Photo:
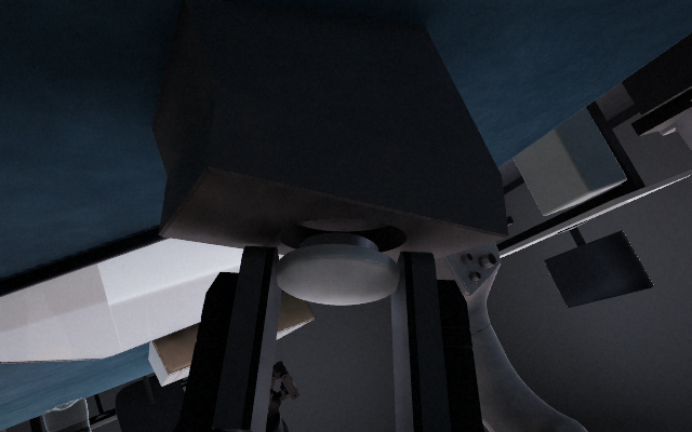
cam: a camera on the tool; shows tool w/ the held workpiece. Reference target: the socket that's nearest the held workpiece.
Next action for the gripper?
Swing the held workpiece's back end 11° away from the viewer, pivoting on its leading end. Move the held workpiece 0.9 mm to the right. Then guide it straight in.

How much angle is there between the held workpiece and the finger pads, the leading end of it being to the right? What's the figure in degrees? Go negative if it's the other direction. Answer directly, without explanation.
0

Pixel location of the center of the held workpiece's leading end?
[338, 251]

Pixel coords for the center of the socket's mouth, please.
[342, 239]

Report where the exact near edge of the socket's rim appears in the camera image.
[343, 218]

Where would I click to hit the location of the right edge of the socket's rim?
[406, 240]

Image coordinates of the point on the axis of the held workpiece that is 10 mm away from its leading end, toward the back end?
[337, 290]

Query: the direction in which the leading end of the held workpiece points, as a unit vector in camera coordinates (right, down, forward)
[0.03, -0.86, 0.50]

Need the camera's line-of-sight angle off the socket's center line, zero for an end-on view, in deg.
73

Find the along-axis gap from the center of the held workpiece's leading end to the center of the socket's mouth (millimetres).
2.9

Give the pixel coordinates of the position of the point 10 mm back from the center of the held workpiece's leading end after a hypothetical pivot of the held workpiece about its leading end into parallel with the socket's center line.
[337, 293]

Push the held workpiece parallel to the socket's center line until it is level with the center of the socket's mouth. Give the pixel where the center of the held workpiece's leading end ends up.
[338, 239]

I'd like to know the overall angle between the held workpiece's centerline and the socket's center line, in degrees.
11

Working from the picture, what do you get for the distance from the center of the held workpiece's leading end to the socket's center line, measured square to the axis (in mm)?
1.0
